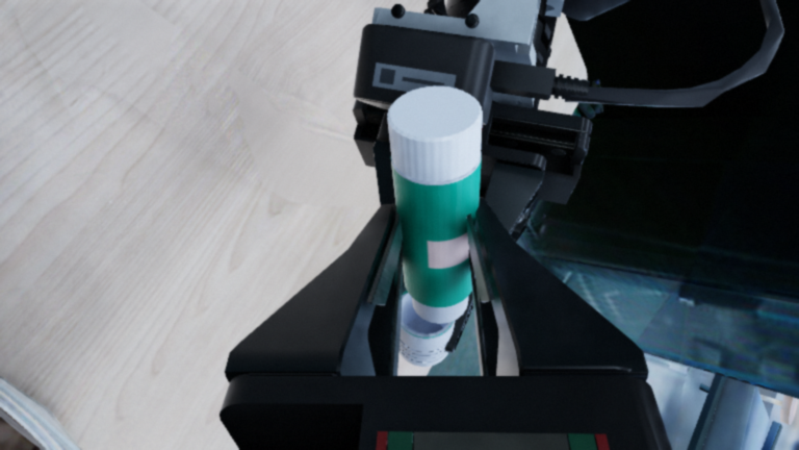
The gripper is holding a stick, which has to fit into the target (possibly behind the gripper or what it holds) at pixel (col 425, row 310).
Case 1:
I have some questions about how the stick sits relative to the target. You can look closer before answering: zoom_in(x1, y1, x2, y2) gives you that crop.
zoom_in(310, 150, 600, 440)
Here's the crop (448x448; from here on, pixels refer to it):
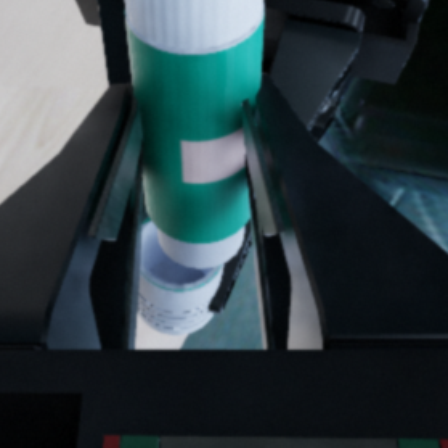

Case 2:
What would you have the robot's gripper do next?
Swing the stick's rear end 4 degrees right and 6 degrees toward the camera, pivoting on its leading end. Move the stick 5.2 mm left and 9.3 mm away from the camera. Then slide it straight in.

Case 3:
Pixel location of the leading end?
(200, 231)

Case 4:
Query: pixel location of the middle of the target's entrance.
(178, 247)

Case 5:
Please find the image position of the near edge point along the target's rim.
(174, 284)

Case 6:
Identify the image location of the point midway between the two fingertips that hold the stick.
(195, 112)

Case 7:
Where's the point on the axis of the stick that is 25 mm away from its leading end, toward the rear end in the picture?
(198, 161)

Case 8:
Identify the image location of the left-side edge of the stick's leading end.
(157, 229)

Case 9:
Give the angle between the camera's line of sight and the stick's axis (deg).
35

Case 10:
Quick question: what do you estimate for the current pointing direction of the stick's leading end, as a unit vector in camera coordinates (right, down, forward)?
[0.07, 0.69, 0.72]

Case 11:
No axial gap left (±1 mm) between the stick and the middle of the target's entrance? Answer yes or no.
no

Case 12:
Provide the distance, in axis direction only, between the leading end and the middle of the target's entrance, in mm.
25.7

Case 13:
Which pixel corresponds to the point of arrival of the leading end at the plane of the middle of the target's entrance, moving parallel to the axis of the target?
(195, 281)

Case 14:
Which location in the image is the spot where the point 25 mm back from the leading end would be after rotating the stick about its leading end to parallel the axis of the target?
(207, 171)
